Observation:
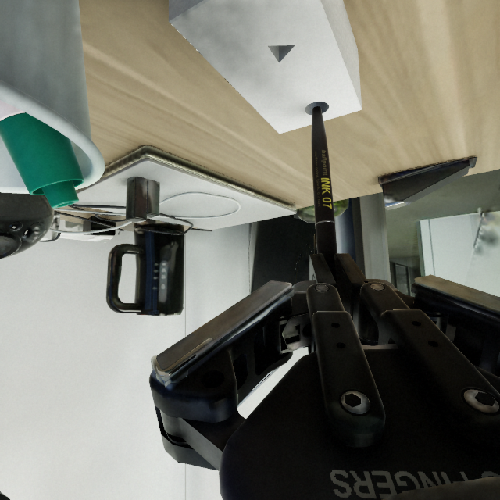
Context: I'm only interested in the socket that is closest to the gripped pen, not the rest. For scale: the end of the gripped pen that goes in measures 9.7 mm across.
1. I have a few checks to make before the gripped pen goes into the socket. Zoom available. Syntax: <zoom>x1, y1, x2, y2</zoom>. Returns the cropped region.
<zoom>260, 70, 360, 170</zoom>
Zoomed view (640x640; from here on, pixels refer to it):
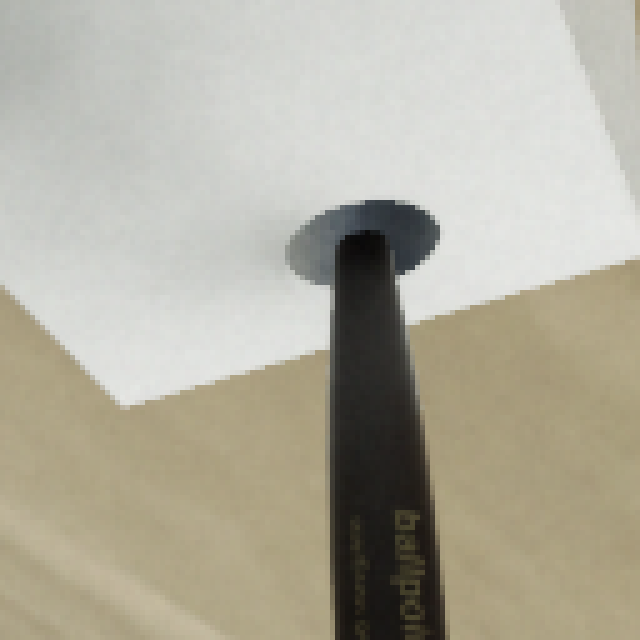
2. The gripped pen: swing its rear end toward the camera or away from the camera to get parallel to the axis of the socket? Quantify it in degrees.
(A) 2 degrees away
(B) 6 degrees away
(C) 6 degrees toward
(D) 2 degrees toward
B
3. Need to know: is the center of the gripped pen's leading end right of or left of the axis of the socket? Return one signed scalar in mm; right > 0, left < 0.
0
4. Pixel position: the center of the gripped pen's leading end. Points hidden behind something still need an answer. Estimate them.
(361, 249)
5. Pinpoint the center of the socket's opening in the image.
(362, 245)
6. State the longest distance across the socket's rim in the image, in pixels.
157 px
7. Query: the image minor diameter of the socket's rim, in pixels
84 px
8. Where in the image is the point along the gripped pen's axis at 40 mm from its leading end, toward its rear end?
(389, 630)
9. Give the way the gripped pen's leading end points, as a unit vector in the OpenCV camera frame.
[-0.01, -0.97, 0.24]
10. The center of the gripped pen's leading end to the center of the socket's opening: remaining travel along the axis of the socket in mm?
0 mm
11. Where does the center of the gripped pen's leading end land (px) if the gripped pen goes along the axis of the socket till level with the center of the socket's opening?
(361, 246)
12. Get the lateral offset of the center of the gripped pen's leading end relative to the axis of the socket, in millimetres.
0 mm
